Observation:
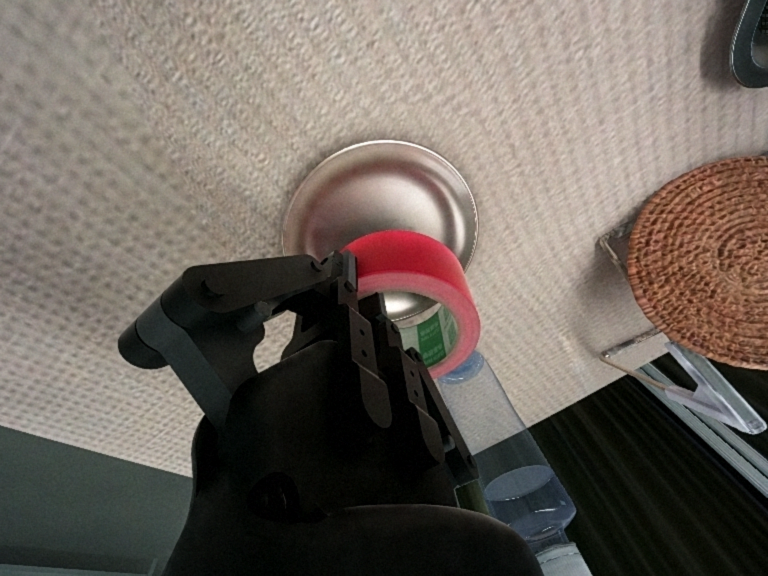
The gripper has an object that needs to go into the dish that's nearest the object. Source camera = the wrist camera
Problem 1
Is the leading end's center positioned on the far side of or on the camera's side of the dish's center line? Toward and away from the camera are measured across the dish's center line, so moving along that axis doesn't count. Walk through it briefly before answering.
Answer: Leading end at [395, 293], dish at [384, 249]
Gap along the axis ≈ 13.7 mm
Pushed straight in, it lands at [391, 283]
Its miss has a component of 34.2 px away from the camera
Scale that way ≈ 1.16 px/mm
Offset = 34.2 / 1.16 = 29.5 mm
Answer: far side
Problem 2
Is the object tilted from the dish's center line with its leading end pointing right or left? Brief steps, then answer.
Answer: Leading end at [395, 293]
20 mm back along its center line: [395, 312]
If it were straight, that would be at [400, 310]
The difference has a component of 5.7 px left
At about 1.49 px/mm, that's 5.7 / 1.49 = 3.8 mm
Its back end leans asin(3.8 / 20) = 11° that way, so its leading end points right
Answer: right
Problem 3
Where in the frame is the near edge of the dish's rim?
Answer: [350, 151]
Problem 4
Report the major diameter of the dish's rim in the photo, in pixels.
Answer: 192 px
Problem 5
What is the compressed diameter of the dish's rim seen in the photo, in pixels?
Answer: 174 px
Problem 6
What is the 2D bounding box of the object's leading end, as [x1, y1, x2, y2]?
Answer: [325, 229, 464, 339]
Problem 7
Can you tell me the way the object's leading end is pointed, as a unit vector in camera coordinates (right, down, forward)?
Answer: [0.01, -0.63, 0.78]
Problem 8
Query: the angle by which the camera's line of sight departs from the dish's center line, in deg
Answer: 28°
